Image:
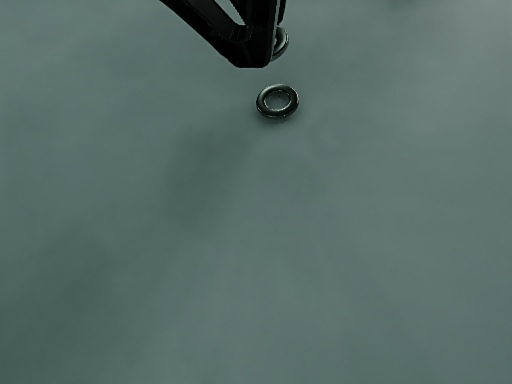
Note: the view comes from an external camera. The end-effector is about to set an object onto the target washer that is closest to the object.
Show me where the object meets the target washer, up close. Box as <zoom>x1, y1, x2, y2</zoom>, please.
<zoom>220, 10, 360, 150</zoom>
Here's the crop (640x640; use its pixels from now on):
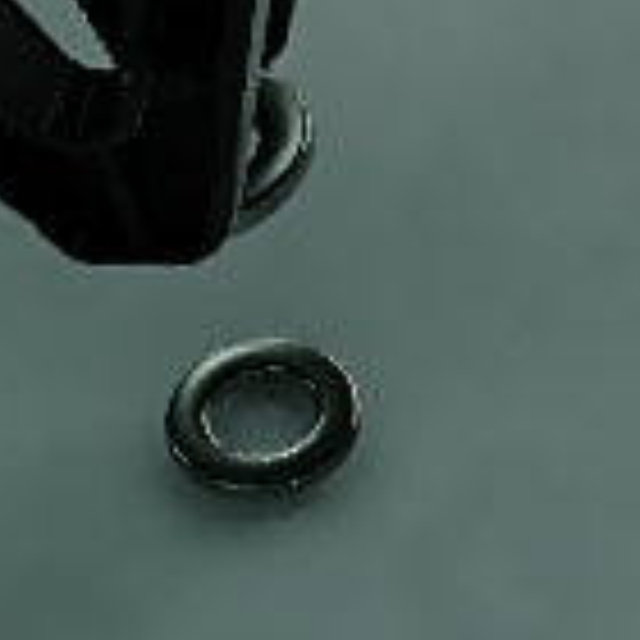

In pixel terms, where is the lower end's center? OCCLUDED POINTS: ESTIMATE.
(198, 166)

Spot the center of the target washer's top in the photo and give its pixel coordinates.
(261, 410)

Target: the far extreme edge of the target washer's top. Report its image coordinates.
(251, 337)

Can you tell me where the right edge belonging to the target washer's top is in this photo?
(360, 394)

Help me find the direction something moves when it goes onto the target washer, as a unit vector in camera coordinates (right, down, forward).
[0.14, 0.44, 0.89]

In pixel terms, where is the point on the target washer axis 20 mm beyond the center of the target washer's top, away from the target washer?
(241, 251)

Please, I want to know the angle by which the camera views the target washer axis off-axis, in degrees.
42

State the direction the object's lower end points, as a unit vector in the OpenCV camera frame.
[0.27, 0.44, 0.86]

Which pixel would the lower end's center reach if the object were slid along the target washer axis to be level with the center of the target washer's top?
(234, 409)

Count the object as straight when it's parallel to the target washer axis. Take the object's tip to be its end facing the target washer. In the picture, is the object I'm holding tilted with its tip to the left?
No

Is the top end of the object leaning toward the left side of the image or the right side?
Left side

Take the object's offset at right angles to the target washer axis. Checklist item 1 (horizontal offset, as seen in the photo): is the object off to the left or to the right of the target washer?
Left

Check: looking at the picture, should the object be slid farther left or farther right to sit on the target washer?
Farther right
